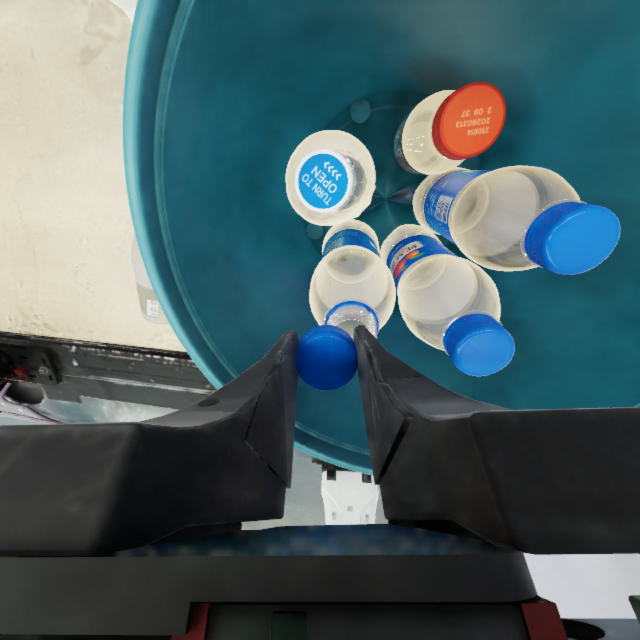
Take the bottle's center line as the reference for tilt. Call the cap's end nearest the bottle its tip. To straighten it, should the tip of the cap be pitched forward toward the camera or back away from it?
The tip should be pitched forward toward the camera.
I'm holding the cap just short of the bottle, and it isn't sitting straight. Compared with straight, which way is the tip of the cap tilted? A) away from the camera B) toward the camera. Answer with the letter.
A
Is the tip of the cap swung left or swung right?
It's swung left.
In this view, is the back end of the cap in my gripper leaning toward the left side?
No
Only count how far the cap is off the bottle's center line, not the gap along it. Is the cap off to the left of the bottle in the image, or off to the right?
It's off to the left.
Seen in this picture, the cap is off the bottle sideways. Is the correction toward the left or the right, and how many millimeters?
Toward the right, 12.4 mm
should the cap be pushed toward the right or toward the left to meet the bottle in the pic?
toward the right
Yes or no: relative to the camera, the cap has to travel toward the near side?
Yes
